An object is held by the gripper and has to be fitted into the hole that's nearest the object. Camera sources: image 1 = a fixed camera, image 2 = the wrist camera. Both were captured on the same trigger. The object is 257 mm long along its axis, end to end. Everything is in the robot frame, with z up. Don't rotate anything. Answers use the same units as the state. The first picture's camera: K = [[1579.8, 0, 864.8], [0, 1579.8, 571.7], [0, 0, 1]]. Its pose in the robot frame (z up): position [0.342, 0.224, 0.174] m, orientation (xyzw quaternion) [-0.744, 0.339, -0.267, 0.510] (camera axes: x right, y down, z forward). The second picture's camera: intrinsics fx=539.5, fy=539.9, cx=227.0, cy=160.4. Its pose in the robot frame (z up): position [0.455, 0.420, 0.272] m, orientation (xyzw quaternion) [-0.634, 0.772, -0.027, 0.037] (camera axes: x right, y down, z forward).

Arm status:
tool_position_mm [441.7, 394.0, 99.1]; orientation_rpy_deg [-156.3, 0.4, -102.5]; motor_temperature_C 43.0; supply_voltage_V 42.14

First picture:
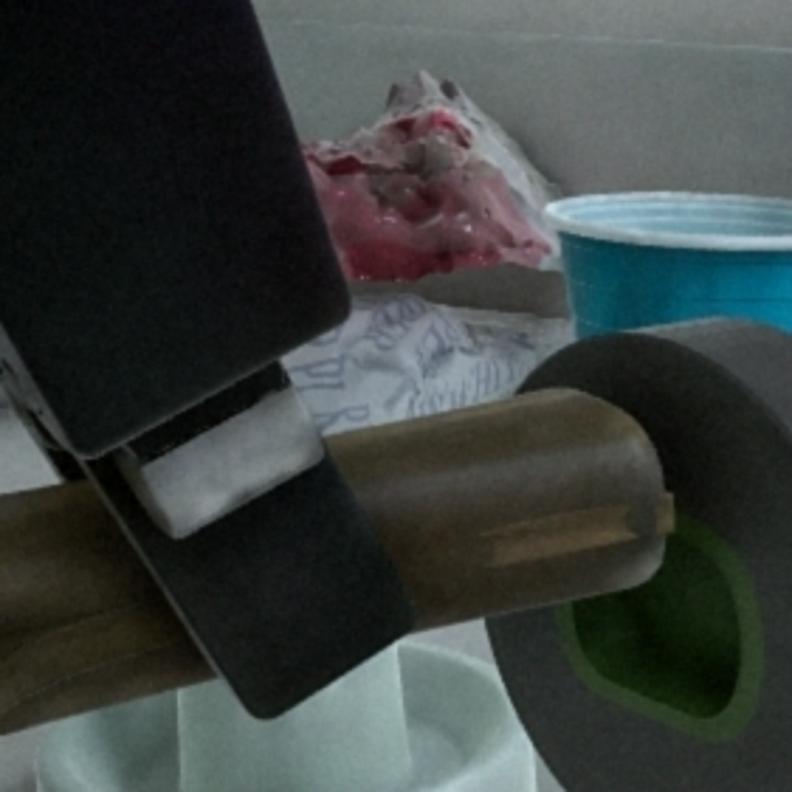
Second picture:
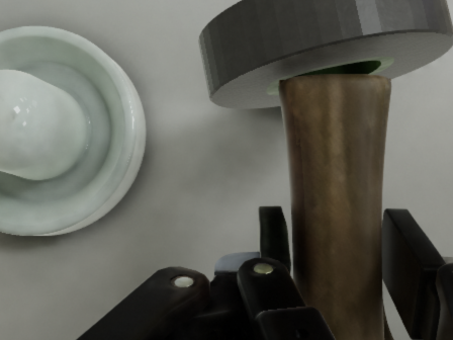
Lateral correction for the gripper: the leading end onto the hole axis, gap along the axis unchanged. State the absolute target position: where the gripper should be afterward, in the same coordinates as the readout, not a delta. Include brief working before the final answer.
Now at [441.7, 394.0, 99.1]
Move by [0.0, -3.0, -21.1]
x: 441.7 + 0.0 = 441.7
y: 394.0 - 3.0 = 391.0
z: 99.1 - 21.1 = 78.0
Answer: [441.7, 391.0, 78.0]
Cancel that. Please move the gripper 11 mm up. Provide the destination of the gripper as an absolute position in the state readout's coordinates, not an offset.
[441.7, 394.0, 110.1]
